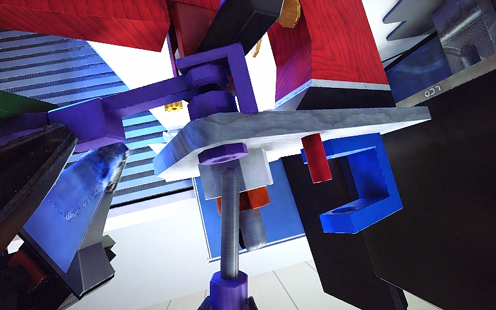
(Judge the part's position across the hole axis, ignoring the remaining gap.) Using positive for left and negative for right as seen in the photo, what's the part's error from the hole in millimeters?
-1.6 mm
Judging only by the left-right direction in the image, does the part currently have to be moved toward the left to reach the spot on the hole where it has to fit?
Yes
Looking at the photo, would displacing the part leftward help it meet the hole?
Yes
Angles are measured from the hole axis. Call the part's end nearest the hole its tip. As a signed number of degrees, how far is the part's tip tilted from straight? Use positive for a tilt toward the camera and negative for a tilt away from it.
+6°
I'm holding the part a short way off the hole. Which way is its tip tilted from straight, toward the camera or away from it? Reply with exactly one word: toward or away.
toward
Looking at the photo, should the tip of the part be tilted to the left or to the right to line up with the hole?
To the left.
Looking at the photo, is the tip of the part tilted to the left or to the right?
To the right.
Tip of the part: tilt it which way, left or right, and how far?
13° to the left
